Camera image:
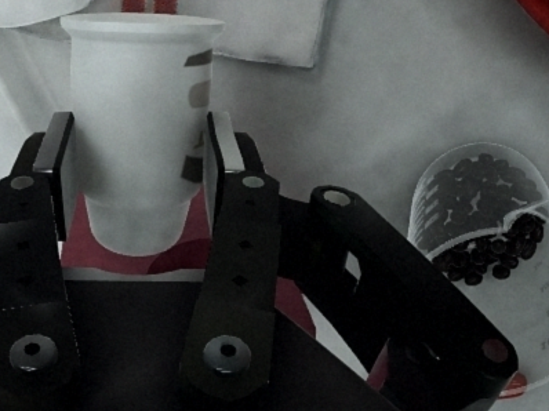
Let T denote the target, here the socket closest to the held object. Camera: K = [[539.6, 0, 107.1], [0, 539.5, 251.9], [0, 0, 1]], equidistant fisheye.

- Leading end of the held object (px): [136, 241]
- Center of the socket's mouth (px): [202, 270]
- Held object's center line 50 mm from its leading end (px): [140, 88]
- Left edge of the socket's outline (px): [146, 281]
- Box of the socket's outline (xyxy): [146, 237, 259, 308]
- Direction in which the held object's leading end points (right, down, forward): [-0.01, 0.88, 0.48]
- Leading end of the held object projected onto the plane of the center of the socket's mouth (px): [151, 302]
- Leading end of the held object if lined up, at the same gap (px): [192, 210]
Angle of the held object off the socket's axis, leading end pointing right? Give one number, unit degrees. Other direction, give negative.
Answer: -14
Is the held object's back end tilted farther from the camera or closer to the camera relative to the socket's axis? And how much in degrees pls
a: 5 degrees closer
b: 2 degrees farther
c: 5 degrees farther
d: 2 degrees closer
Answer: c
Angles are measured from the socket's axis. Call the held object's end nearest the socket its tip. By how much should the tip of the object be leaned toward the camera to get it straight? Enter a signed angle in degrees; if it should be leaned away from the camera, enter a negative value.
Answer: -5°
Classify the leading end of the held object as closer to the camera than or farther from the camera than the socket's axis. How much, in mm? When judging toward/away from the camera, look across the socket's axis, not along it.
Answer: Closer, 12.7 mm
